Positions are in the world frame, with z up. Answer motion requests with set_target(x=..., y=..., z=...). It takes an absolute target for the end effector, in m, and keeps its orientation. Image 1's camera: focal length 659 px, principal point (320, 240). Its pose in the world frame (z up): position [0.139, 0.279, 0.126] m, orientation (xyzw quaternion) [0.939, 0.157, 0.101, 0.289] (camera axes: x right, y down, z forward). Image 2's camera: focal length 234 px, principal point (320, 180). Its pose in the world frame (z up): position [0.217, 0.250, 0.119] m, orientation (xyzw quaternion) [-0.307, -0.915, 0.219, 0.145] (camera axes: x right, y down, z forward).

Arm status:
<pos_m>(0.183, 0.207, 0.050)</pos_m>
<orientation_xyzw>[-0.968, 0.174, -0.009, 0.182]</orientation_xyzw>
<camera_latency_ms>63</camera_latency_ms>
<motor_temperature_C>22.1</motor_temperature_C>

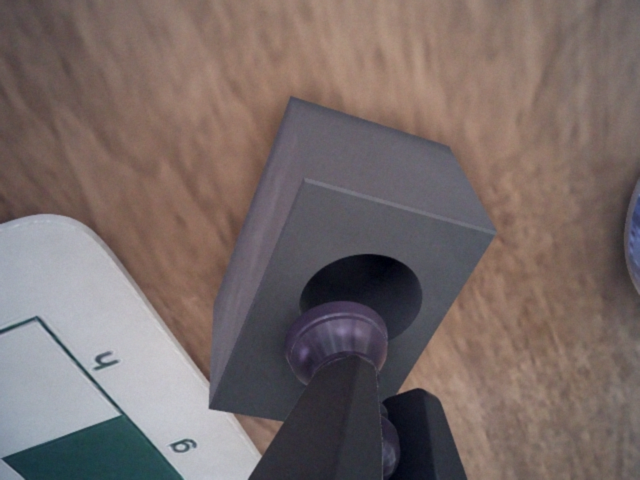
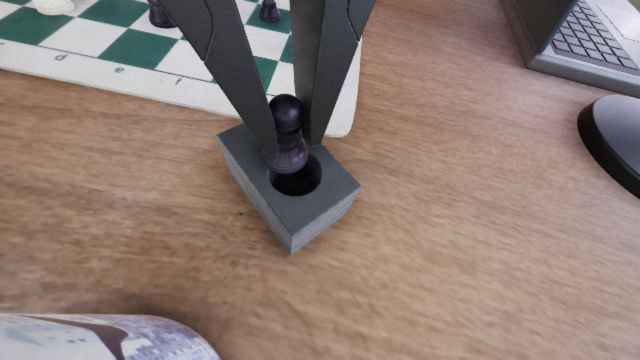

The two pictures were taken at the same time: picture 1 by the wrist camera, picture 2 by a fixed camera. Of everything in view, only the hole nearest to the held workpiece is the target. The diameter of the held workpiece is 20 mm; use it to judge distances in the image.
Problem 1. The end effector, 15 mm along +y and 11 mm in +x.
set_target(x=0.194, y=0.222, z=0.050)
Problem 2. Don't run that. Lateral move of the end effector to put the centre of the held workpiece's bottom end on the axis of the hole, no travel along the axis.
set_target(x=0.184, y=0.216, z=0.050)
